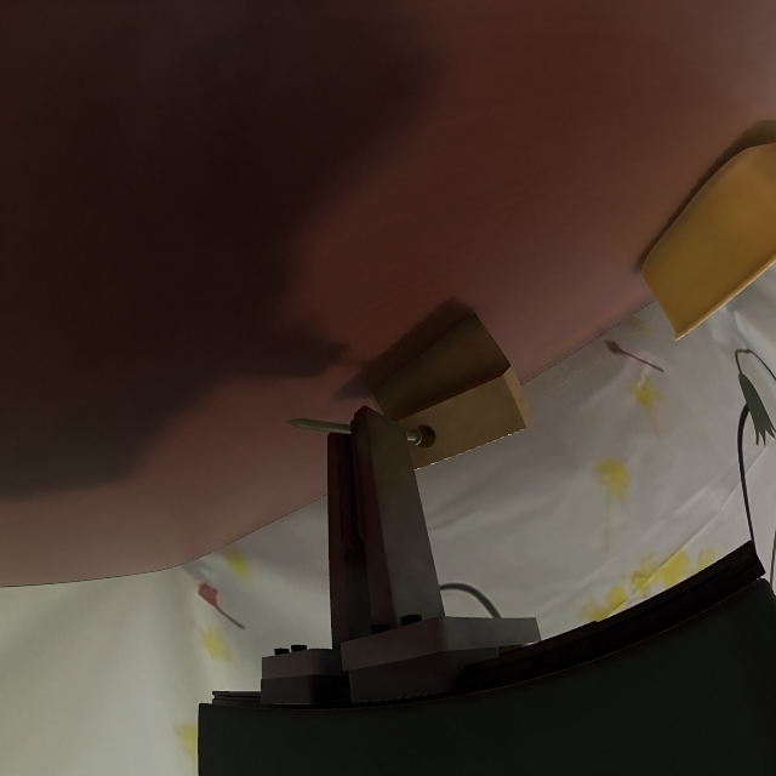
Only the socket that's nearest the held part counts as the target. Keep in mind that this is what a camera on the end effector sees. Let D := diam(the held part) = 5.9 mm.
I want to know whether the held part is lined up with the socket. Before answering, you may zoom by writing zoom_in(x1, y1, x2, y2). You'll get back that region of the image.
zoom_in(360, 350, 490, 480)
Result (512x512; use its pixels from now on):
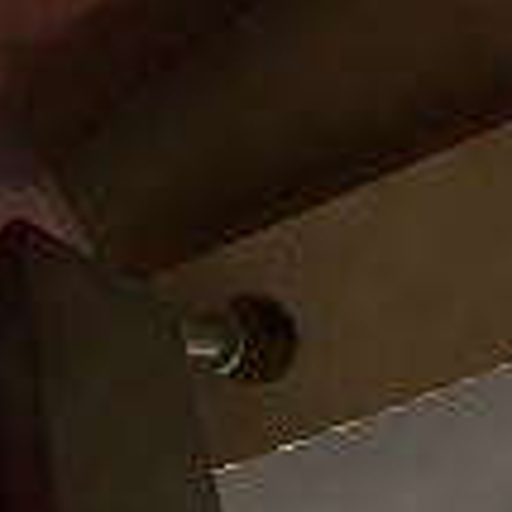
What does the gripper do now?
Tilt the held part's tail end 17° right and 18° toward the bottom of the picture, pivoting on its leading end. Shift the held part 2.8 mm right. Then slide it straight in.
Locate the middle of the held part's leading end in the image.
(218, 342)
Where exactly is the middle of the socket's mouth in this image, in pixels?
(252, 339)
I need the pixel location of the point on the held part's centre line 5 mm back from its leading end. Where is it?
(187, 338)
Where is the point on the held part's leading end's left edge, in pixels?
(193, 338)
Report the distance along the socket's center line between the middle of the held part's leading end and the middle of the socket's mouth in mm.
2.0 mm
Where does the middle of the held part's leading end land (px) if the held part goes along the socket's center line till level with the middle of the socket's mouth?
(225, 336)
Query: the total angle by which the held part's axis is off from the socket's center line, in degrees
25°
